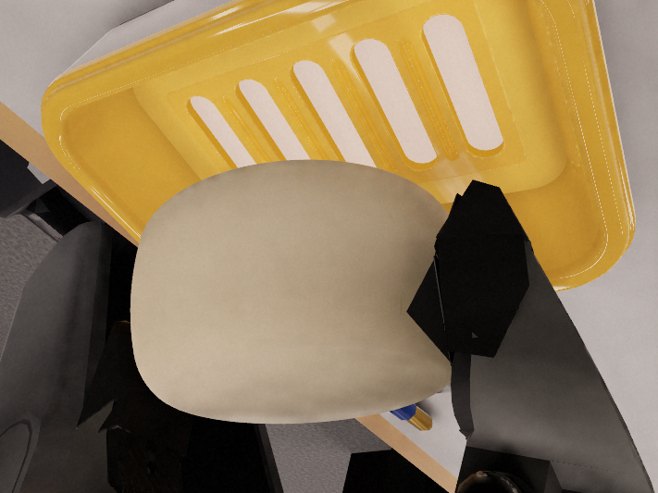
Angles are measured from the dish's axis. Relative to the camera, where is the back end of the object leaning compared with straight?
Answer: Away from the camera
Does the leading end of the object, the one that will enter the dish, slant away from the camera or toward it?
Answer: toward
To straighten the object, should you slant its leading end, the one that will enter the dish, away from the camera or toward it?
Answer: away
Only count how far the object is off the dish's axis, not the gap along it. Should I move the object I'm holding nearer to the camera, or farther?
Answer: I should move it farther.
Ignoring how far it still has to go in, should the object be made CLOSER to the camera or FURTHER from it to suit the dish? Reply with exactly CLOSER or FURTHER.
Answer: FURTHER
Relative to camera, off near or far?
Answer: Near
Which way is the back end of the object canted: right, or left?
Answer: It's canted right.
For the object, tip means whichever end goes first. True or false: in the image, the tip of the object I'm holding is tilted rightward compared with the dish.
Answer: False
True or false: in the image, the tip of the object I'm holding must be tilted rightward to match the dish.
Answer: True
